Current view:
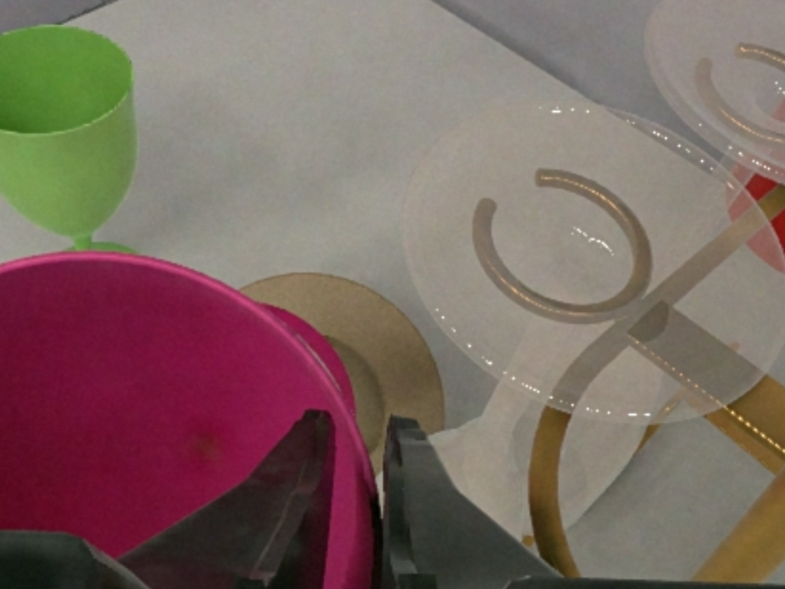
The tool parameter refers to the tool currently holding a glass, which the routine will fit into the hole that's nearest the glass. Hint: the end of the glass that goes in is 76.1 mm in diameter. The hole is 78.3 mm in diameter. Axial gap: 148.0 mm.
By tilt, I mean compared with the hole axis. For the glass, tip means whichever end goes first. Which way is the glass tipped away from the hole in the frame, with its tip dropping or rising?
rising
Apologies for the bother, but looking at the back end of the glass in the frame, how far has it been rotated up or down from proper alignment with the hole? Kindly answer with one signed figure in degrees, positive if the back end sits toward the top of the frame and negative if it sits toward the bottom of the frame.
-2°
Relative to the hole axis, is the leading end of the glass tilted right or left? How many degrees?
left, 1 degree
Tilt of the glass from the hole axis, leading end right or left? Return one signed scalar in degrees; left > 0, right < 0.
1
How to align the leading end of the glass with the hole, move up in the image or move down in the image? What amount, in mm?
down, 9 mm
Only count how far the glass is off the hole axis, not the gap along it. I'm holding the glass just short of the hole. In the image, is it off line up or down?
up
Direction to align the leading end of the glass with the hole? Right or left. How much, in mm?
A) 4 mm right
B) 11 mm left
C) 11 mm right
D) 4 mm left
C
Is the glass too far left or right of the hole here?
left
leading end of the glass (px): (238, 418)
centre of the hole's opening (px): (304, 412)
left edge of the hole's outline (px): (223, 412)
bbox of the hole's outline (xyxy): [224, 332, 384, 494]
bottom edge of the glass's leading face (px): (237, 537)
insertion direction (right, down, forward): [-0.01, 0.09, 1.00]
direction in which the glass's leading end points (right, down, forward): [-0.02, 0.06, 1.00]
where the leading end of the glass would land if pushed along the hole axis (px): (282, 394)
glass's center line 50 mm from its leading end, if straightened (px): (211, 432)
